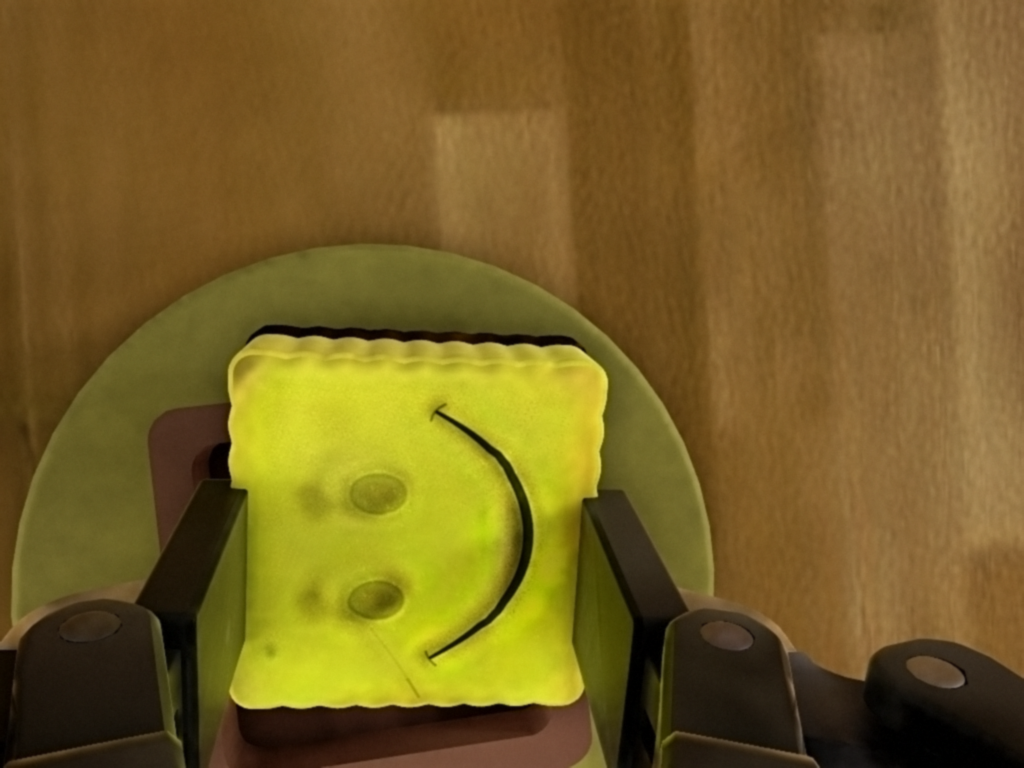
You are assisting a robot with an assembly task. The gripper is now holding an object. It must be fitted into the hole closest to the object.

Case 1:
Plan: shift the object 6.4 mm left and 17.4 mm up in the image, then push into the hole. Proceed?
Not yet. That move goes the wrong way. Swing the object's back end 11° up in the image, pivoting on its leading end. Twist it 8° counterclockwise, as seen from its back end. Move the object 6.4 mm left and 17.4 mm down in the image. Then push it straight in.
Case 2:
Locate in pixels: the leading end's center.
[415, 492]
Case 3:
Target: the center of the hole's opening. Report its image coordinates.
[376, 592]
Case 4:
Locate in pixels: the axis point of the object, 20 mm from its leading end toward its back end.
[417, 536]
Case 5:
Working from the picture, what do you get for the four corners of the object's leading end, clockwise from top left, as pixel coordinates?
[248, 322], [586, 335], [565, 644], [247, 645]
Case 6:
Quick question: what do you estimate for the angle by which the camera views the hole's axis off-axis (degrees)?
13°
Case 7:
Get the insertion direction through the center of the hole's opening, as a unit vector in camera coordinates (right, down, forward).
[-0.10, -0.01, 0.99]
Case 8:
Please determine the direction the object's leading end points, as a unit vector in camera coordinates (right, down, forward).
[-0.11, -0.19, 0.97]
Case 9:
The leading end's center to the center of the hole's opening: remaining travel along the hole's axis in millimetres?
Can't tell exactly from nearly end-on: probably 1 to 18 mm. A look from the side would help.
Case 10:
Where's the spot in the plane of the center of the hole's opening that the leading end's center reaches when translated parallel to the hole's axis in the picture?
[415, 487]
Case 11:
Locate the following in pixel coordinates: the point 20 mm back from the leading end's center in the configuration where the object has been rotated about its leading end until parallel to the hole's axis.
[415, 510]
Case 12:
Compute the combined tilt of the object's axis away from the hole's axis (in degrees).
11°
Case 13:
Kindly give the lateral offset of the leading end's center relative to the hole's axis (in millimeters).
18.5 mm
